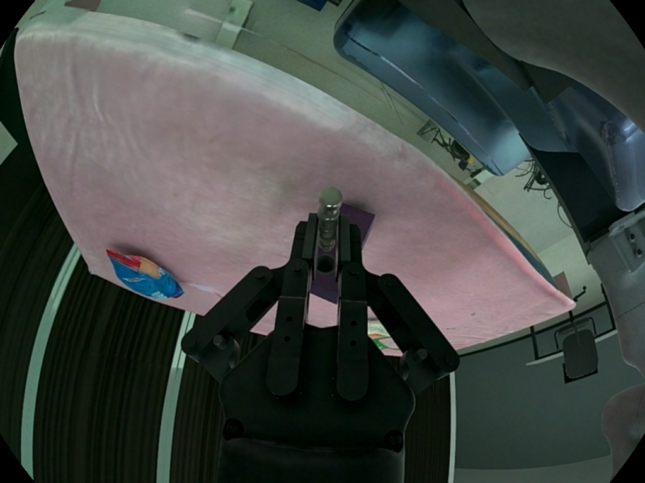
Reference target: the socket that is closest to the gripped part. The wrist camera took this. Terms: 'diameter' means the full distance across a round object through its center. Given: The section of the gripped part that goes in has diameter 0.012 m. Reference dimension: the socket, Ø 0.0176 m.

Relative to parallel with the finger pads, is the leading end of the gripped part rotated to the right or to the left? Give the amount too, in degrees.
0°

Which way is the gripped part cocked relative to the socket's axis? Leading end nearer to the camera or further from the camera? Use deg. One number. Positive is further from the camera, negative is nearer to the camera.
+16

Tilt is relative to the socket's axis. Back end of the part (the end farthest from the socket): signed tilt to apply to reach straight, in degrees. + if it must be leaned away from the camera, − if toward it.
16°

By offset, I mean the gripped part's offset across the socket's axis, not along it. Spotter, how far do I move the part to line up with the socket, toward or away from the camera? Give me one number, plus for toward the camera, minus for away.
-4.9 mm

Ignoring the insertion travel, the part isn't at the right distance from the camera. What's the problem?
It's too close to the camera.

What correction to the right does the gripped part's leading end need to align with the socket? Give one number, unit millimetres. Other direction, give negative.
-0.7

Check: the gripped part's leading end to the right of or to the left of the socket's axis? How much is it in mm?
0.7 mm right

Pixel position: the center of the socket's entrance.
x=325, y=263

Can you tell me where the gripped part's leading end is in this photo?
x=326, y=247

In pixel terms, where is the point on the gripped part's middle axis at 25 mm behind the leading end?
x=326, y=236

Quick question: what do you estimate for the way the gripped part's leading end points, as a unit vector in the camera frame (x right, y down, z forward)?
[0.01, 0.31, 0.95]

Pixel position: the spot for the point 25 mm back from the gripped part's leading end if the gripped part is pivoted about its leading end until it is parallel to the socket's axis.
x=327, y=227

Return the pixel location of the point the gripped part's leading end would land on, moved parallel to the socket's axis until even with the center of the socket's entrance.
x=325, y=268
